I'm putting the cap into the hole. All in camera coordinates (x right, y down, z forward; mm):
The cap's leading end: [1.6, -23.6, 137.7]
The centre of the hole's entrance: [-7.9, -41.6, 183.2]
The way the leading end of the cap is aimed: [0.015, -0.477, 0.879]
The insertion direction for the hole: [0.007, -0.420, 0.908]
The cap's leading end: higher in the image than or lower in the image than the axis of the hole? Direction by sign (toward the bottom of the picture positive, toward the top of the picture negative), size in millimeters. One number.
-2.8

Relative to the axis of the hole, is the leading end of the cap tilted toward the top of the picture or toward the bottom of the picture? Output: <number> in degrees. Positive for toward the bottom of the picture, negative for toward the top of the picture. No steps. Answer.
-4

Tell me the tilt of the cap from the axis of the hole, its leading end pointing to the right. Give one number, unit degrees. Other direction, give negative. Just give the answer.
0

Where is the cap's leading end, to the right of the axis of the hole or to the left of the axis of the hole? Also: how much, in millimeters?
right, 9.8 mm
